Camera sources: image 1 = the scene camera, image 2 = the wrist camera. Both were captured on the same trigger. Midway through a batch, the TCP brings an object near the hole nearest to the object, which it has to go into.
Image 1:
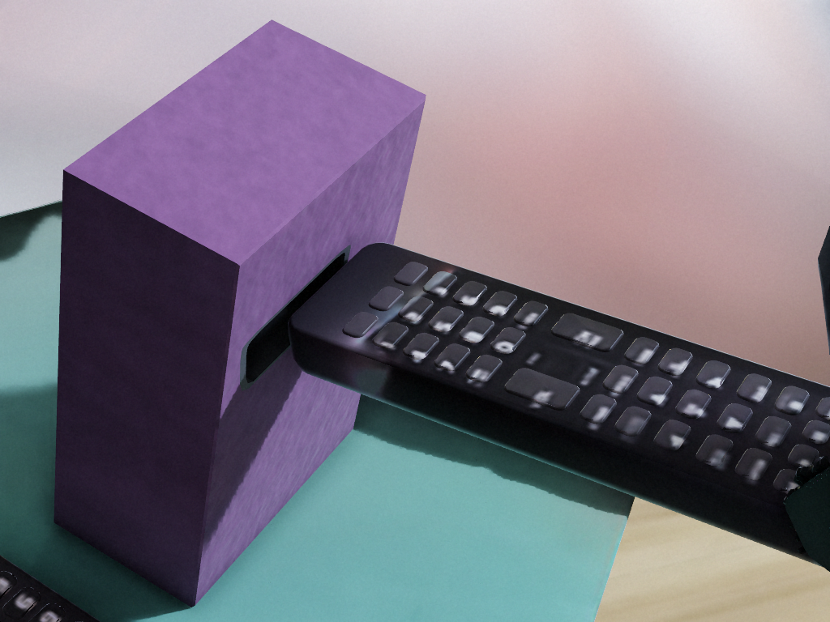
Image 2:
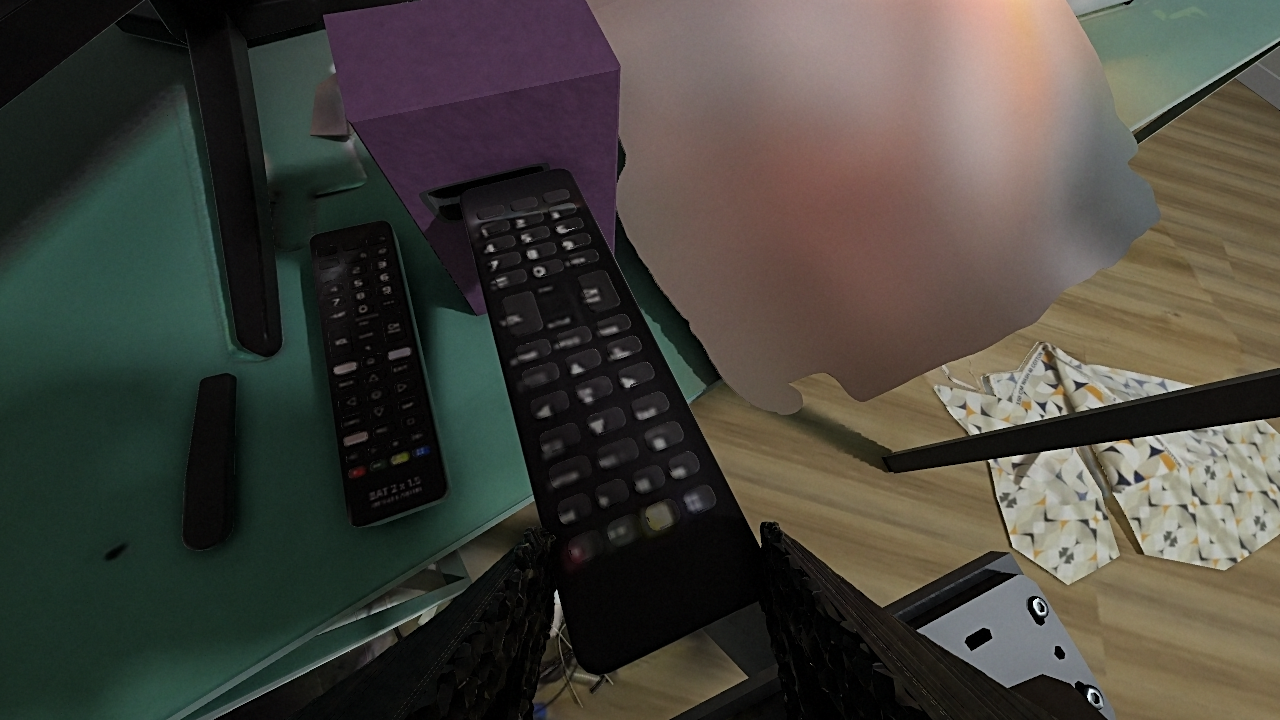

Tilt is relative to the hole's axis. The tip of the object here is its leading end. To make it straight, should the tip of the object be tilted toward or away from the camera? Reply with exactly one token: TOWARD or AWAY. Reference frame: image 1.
TOWARD
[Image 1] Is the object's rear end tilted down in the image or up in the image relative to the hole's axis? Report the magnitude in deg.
8° up
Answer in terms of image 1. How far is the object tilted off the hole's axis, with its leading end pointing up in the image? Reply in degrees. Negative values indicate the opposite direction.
-8
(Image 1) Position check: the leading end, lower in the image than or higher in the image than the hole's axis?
Higher
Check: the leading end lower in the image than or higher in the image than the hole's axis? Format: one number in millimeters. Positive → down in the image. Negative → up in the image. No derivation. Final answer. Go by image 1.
-8.3
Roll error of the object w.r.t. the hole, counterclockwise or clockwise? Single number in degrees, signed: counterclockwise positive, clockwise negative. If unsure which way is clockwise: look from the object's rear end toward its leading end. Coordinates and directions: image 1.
+1
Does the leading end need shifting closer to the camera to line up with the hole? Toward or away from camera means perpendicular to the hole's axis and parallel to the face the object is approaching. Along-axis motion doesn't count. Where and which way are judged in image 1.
Yes
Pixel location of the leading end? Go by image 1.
(328, 302)
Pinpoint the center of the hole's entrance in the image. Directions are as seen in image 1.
(294, 319)
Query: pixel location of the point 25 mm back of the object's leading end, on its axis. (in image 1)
(408, 330)
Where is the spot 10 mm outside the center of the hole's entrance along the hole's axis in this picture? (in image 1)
(326, 336)
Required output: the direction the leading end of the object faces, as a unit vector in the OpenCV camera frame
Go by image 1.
[-0.86, -0.30, 0.41]
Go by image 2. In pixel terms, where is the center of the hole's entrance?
(491, 194)
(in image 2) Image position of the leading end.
(518, 194)
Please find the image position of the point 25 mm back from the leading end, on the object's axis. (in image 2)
(532, 231)
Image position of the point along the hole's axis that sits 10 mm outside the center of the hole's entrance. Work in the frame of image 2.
(498, 213)
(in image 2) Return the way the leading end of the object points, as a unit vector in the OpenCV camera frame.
[-0.37, -0.79, 0.49]
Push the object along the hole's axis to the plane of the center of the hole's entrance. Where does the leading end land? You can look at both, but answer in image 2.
(516, 187)
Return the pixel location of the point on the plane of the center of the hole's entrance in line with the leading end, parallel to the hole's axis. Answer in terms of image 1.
(316, 296)
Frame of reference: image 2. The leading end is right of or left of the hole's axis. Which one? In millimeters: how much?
10.7 mm right
